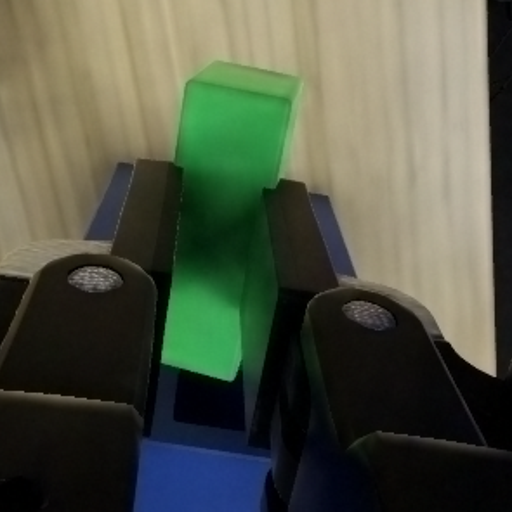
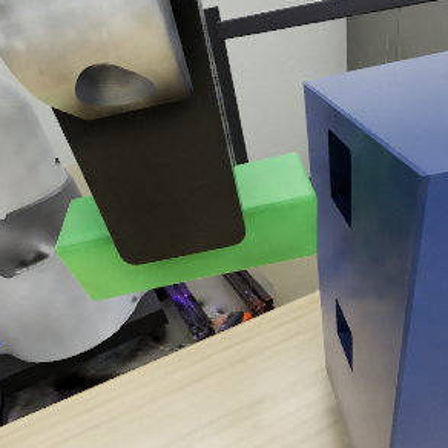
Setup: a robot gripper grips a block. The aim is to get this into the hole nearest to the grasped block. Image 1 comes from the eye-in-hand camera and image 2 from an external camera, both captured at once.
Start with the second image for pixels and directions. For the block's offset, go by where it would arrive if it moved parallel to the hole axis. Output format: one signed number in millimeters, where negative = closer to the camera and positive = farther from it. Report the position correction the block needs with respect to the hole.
4
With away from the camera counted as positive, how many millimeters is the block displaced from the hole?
-4 mm
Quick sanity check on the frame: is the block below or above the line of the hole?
Below
